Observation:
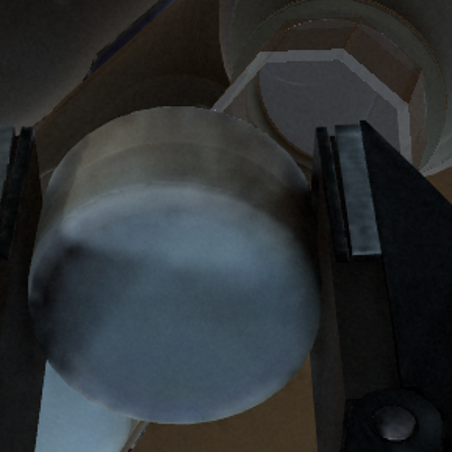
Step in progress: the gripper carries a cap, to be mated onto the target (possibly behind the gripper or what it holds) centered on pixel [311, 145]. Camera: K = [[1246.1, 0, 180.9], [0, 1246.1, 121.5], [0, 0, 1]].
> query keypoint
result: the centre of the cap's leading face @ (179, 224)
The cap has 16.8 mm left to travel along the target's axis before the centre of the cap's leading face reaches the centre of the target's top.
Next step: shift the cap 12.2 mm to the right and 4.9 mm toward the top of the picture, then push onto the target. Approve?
No. Swing the cap's tail end 15 degrees to the left and 7 degrees toward the top of the picture, pivoting on its leading end. Then make that move, and guide it straight on.

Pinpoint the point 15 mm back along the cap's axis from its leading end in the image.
(175, 301)

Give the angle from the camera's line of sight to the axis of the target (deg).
25 degrees

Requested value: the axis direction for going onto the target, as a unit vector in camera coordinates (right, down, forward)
[0.29, -0.35, 0.89]

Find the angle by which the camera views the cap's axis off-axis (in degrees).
33 degrees

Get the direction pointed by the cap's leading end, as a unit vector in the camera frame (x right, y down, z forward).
[0.03, -0.48, 0.88]

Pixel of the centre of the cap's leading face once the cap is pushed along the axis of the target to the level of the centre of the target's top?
(216, 169)
